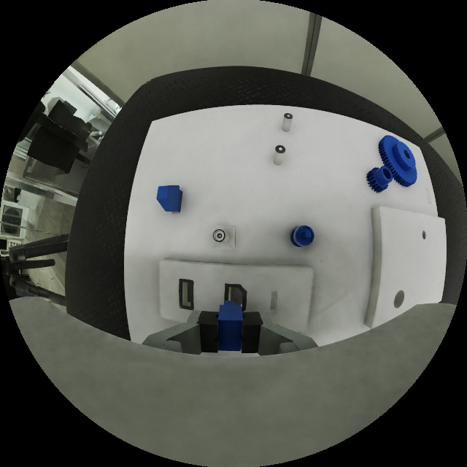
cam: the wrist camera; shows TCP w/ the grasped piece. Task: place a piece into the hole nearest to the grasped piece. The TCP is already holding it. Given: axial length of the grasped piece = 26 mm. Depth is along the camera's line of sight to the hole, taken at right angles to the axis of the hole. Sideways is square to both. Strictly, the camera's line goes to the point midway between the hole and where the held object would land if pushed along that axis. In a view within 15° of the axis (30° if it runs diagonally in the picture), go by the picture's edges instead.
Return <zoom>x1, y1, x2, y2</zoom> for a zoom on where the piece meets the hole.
<zoom>170, 250, 270, 350</zoom>
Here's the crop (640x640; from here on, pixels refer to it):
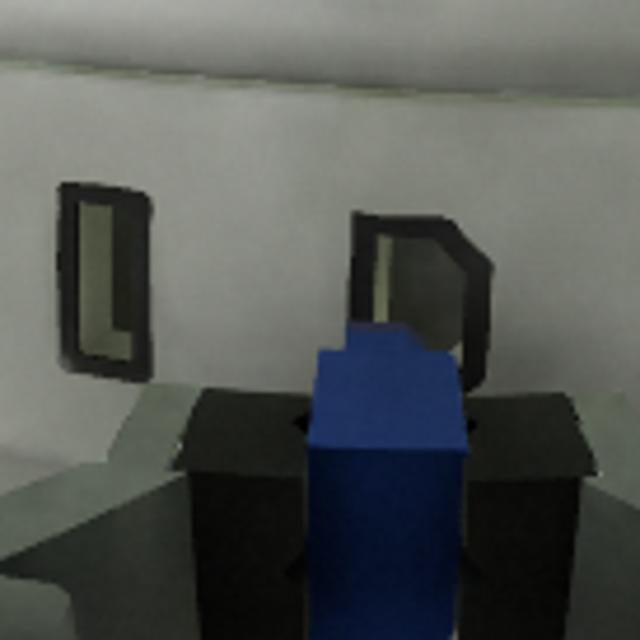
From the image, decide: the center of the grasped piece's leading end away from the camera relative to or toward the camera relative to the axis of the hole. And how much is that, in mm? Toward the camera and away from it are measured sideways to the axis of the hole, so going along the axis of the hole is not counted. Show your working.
Leading end at [383, 393], hole at [417, 318]
Gap along the axis ≈ 12.1 mm
Pushed straight in, it lands at [400, 354]
Its miss has a component of 39.7 px away from the camera
Scale that way ≈ 8.32 px/mm
Offset = 39.7 / 8.32 = 4.8 mm
Answer: 4.8 mm away
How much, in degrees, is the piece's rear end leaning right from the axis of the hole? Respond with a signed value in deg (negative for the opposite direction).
11
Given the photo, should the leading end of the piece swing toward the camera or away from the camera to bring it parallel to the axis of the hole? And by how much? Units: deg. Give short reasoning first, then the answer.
Leading end at [383, 393]
20 mm back along its center line: [383, 510]
If it were straight, that would be at [345, 478]
The difference has a component of 18.2 px away from the camera
At about 10.15 px/mm, that's 18.2 / 10.15 = 1.8 mm
Its rear end leans asin(1.8 / 20) = 5° that way, so its leading end points toward the camera
Answer: 5° away
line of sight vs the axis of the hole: 19°
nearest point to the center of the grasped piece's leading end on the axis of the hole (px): [402, 354]
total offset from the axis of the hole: 4.8 mm
